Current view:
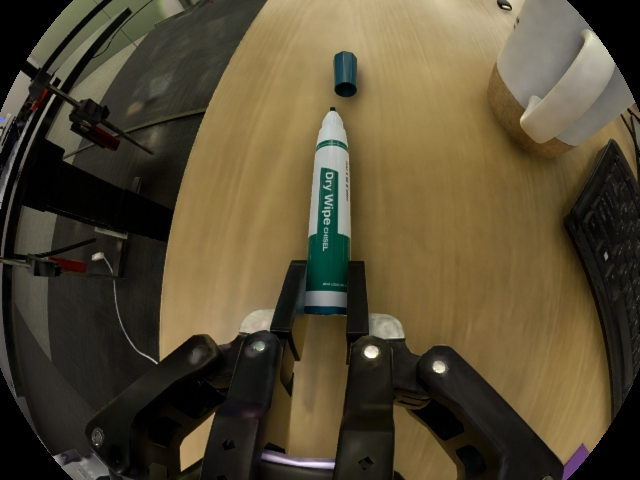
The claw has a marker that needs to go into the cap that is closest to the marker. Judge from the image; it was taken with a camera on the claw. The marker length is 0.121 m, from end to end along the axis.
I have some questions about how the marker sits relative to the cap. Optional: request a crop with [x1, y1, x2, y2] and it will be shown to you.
[290, 60, 390, 160]
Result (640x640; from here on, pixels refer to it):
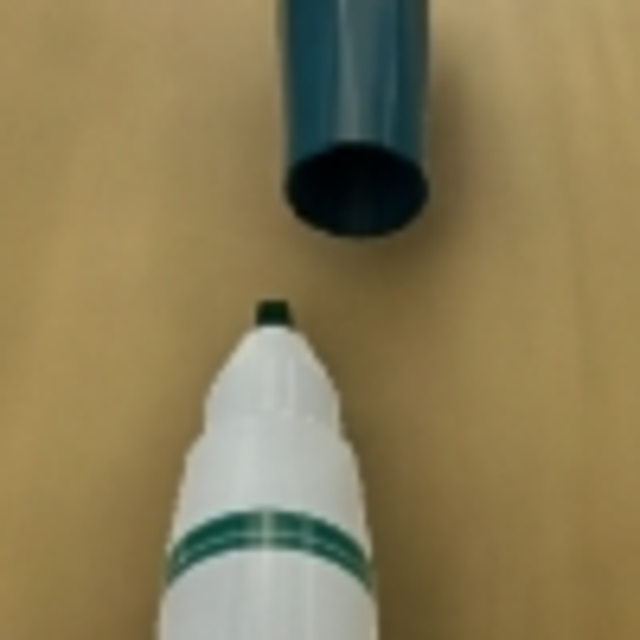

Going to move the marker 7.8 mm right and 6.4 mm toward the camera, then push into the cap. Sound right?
Not yet. Swing the marker's tail end 9 degrees away from the camera, pivoting on its leading end. Then make that move, and slide it straight in.
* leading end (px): [276, 310]
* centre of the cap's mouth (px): [356, 191]
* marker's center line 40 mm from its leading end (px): [269, 607]
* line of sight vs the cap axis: 43 degrees
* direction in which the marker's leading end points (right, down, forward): [0.05, -0.94, 0.33]
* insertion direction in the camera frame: [0.05, -0.98, 0.18]
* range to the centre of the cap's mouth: 16.1 cm
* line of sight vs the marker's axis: 39 degrees
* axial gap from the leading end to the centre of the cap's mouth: 11.5 mm
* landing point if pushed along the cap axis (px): [278, 232]
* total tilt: 9 degrees
